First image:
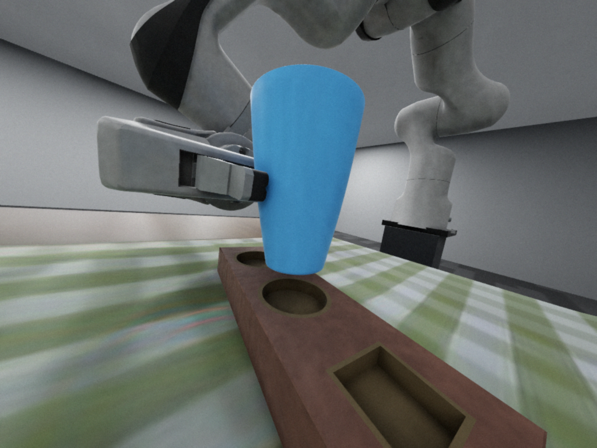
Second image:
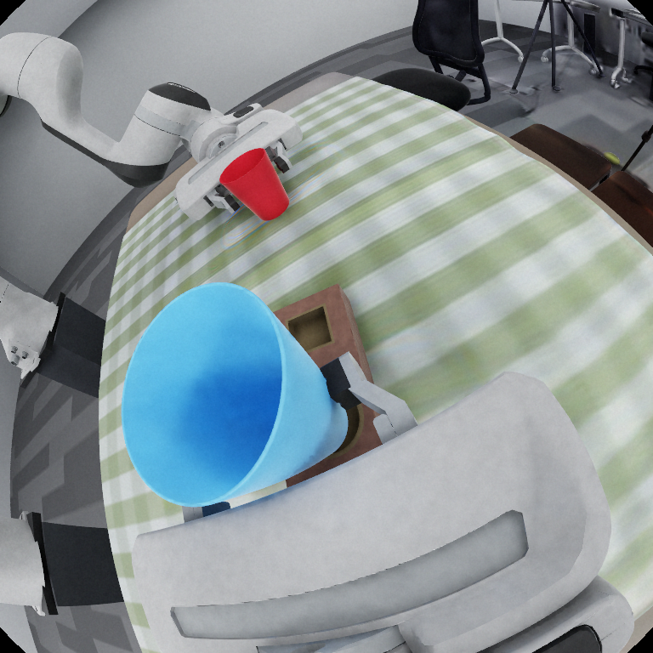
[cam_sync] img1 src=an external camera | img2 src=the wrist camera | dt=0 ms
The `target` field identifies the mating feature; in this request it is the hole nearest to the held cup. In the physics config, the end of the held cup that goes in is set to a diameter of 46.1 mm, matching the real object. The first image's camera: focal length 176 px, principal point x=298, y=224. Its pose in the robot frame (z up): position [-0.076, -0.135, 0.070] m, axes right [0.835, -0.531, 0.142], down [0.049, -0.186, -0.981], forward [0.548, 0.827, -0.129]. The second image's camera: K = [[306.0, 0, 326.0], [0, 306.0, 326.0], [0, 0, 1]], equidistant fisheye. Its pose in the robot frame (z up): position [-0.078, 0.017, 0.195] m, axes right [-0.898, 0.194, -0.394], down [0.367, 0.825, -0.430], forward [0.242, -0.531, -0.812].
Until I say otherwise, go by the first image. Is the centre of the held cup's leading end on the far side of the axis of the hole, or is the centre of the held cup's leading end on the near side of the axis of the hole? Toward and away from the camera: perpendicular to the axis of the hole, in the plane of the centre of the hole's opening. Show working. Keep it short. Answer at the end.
The first image: leading end at x=294, y=265, hole at x=294, y=293
The second image: leading end at x=315, y=424, hole at x=326, y=420
Let g be the gap along the axis, d the offset away from the first image's camera, and s the offset to the right in the first image
s ≈ -3.2 mm
In the first image it looks 19.3 mm out along the axis: 0.88 g + 0.48 d + 0.01 s = 19.3
In the second image it looks 4.9 mm across the axis (down is positive): 1.0 d + 0.03 s = 4.9
Solving: g = 19.2 mm, d = 5.0 mm
So: far side
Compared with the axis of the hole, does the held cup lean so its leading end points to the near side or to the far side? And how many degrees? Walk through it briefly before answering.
If it were straight, the held cup would be seen about 69° from end-on
It's seen about 72° from end-on
Its tail end leans 72 - 69 = 3° to the far side, so its leading end points to the near side
So: near side, 3°
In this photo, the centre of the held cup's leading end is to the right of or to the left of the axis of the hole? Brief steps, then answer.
Leading end at x=294, y=265, hole at x=294, y=293
Gap along the axis ≈ 19.3 mm
Pushed straight in, it lands at x=291, y=289
Its miss has a component of 4.4 px left
Scale that way ≈ 1.35 px/mm
Offset = 4.4 / 1.35 = 3.3 mm
So: left
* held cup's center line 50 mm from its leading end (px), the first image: x=300, y=197
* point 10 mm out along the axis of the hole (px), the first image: x=296, y=280
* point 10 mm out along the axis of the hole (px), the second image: x=320, y=418
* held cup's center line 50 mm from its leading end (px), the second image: x=275, y=414
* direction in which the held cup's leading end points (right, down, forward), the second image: [0.35, 0.38, 0.86]
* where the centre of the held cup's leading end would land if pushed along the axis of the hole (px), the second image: x=327, y=428
